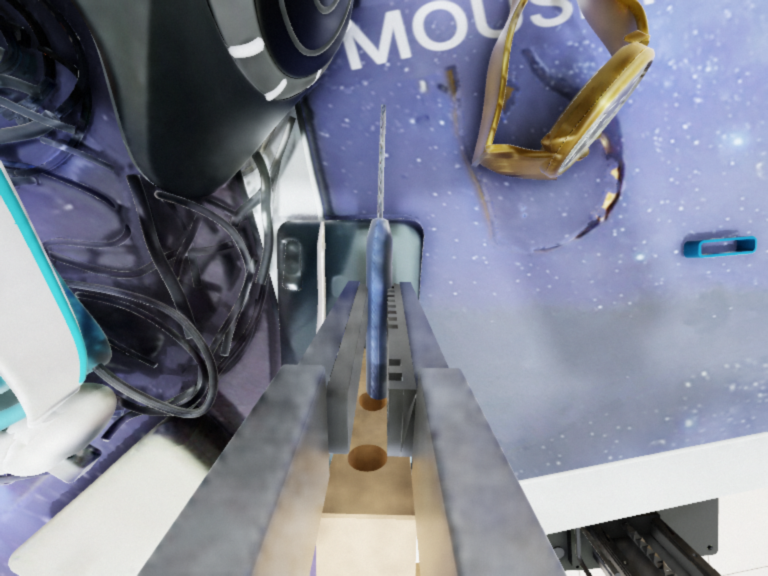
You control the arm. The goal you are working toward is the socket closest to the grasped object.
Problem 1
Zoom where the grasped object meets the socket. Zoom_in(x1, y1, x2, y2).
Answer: zoom_in(270, 270, 480, 480)
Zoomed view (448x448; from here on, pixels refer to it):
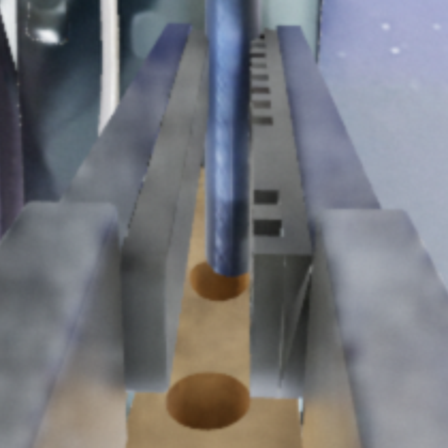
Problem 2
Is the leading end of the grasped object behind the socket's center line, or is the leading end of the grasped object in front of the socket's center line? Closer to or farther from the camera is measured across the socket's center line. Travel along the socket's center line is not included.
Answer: in front
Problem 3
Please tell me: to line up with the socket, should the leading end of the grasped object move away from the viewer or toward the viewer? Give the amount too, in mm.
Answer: away, 4.7 mm
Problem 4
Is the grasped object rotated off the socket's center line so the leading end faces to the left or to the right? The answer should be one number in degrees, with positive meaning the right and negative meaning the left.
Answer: 0
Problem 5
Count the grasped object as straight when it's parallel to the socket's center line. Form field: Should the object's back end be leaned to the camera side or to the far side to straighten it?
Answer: The back end should be leaned 4° to the far side.
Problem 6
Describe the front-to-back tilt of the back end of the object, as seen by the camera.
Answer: Leaning toward the camera
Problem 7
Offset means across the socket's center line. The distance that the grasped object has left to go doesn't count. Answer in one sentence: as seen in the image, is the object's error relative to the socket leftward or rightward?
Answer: Its error is rightward.
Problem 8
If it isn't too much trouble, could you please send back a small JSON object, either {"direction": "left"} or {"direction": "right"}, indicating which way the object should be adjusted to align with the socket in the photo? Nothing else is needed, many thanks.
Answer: {"direction": "left"}
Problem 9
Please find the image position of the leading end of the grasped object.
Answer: [232, 258]
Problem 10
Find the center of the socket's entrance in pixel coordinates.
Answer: [219, 278]
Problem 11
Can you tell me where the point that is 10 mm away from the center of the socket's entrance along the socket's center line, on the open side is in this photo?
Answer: [220, 218]
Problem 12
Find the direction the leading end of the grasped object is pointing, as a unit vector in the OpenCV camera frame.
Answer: [-0.01, 0.99, 0.17]
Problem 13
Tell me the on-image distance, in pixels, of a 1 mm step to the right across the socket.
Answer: 6.2
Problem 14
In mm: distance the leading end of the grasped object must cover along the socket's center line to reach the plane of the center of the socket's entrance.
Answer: 5.6 mm
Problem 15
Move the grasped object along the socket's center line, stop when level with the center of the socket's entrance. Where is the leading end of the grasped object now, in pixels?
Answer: [231, 293]
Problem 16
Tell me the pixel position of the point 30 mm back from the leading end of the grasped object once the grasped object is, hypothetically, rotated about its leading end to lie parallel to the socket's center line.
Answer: [235, 63]
